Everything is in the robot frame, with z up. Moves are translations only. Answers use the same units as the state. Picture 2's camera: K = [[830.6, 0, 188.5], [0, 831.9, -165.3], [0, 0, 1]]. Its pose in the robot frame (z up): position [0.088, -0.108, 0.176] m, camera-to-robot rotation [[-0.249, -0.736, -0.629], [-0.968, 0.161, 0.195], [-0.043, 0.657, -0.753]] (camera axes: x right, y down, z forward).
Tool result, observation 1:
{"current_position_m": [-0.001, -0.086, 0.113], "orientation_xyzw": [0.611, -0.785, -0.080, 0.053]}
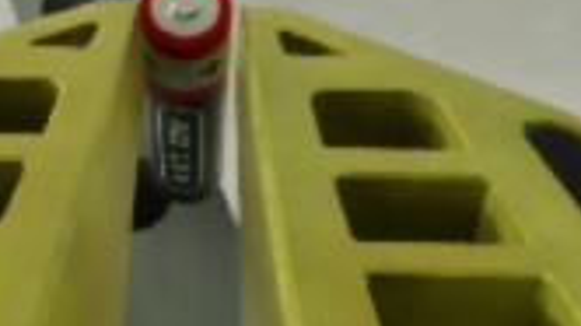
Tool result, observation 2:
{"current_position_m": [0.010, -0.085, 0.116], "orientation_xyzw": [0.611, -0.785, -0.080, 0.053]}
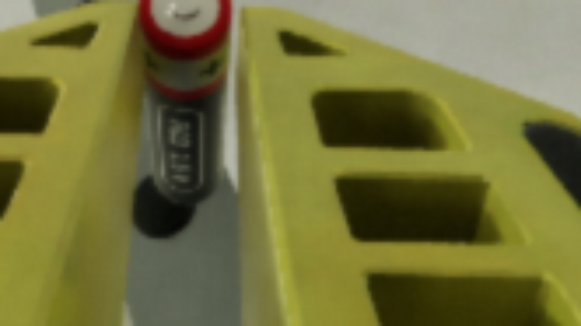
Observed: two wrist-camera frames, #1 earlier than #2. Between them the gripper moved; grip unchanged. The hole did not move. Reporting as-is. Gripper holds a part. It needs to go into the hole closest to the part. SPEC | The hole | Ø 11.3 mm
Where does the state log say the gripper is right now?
[0.010, -0.085, 0.116]
